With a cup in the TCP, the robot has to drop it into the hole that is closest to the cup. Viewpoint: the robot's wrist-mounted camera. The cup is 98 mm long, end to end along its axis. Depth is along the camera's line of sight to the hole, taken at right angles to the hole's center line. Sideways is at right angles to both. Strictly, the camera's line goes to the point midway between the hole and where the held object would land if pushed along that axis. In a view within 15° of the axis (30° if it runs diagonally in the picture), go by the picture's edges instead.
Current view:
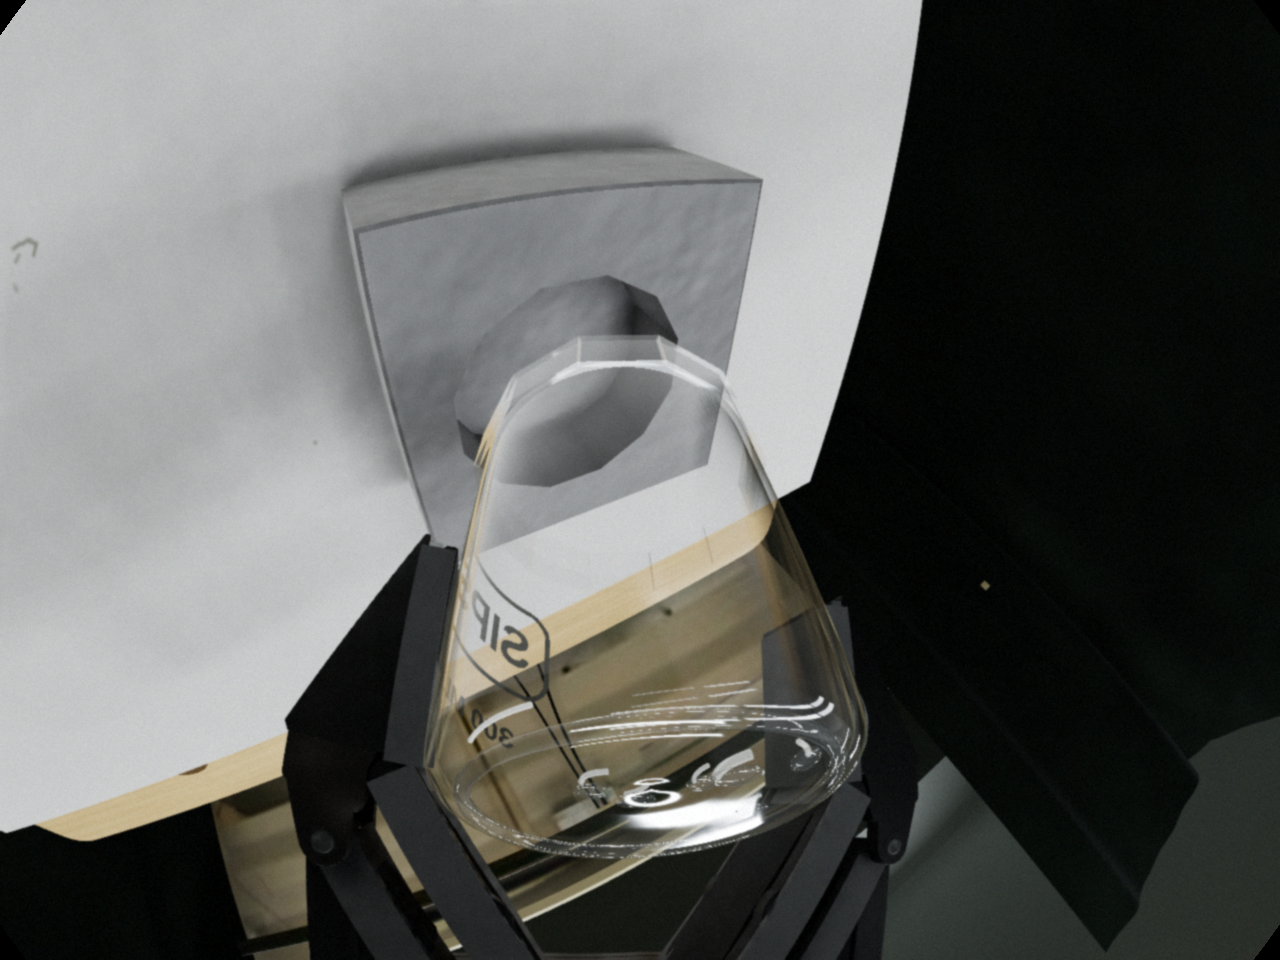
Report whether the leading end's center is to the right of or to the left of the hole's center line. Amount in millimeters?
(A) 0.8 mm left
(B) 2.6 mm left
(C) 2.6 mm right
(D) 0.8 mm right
B

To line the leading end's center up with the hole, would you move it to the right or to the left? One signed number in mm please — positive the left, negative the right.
-2.6

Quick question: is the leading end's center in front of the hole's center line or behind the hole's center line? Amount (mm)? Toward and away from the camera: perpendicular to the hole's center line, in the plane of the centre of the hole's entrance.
4.3 mm behind

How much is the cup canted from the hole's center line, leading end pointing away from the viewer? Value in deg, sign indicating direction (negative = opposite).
23

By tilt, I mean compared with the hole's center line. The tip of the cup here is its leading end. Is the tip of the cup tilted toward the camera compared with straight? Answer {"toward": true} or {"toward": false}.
{"toward": false}

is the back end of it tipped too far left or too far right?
left

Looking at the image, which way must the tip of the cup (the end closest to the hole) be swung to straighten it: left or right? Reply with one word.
left
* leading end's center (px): (618, 459)
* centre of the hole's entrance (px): (574, 392)
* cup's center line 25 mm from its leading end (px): (623, 516)
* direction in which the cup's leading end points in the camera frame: [-0.08, -0.59, 0.81]
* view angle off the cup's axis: 34°
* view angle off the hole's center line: 43°
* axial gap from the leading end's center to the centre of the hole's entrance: 28.3 mm
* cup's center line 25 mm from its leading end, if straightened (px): (667, 519)
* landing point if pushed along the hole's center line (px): (574, 405)
